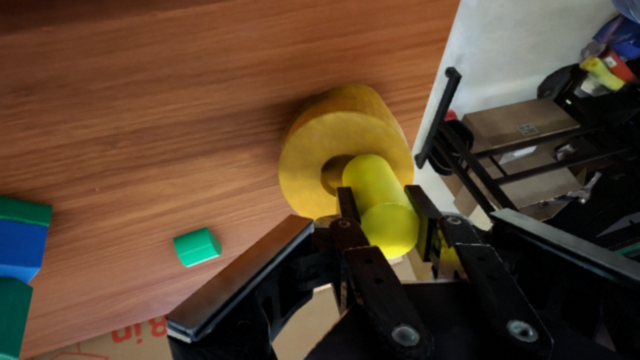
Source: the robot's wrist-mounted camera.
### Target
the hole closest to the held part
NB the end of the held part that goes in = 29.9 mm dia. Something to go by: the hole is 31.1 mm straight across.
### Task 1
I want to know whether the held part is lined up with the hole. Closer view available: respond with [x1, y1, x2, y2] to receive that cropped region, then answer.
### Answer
[270, 80, 450, 260]
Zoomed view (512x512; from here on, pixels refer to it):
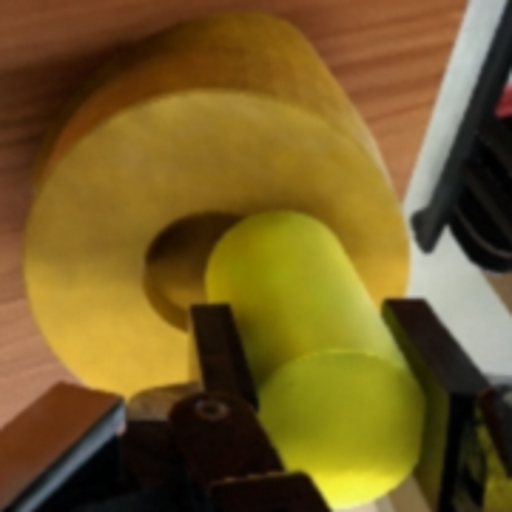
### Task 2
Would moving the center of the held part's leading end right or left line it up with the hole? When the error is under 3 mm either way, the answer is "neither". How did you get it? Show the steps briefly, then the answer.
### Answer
Leading end at (275, 275), hole at (213, 276)
Gap along the axis ≈ 1.6 mm
Pushed straight in, it lands at (275, 271)
Its miss has a component of 62.4 px right
Scale that way ≈ 4.7 px/mm
Offset = 62.4 / 4.7 = 13.3 mm
=> Left
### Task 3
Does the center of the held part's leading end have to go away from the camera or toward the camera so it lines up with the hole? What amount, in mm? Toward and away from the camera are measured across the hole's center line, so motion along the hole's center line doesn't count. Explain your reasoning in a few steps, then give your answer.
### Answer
Leading end at (275, 275), hole at (213, 276)
Gap along the axis ≈ 1.6 mm
Pushed straight in, it lands at (275, 271)
Its miss has a component of 1.8 px toward the camera
Scale that way ≈ 4.08 px/mm
Offset = 1.8 / 4.08 = 0.4 mm
=> Away, 0.4 mm
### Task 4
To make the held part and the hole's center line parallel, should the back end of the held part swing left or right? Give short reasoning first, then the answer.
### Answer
Leading end at (275, 275)
50 mm back along its center line: (319, 404)
If it were straight, that would be at (291, 421)
The difference has a component of 28.6 px right
At about 6.12 px/mm, that's 28.6 / 6.12 = 4.7 mm
Its back end leans asin(4.7 / 50) = 5° that way, so its leading end points left
=> Left
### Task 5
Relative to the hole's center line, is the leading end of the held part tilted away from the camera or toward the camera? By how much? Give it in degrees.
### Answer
Away, 4°
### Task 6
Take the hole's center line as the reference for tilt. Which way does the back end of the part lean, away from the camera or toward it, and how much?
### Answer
Toward the camera, 4 degrees.
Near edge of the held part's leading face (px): (272, 209)
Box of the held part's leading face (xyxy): [206, 209, 345, 337]
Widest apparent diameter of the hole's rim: 145 px
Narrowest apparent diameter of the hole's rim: 126 px
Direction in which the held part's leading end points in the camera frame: [-0.02, -0.43, 0.90]
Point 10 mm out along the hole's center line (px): (212, 300)
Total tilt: 6°
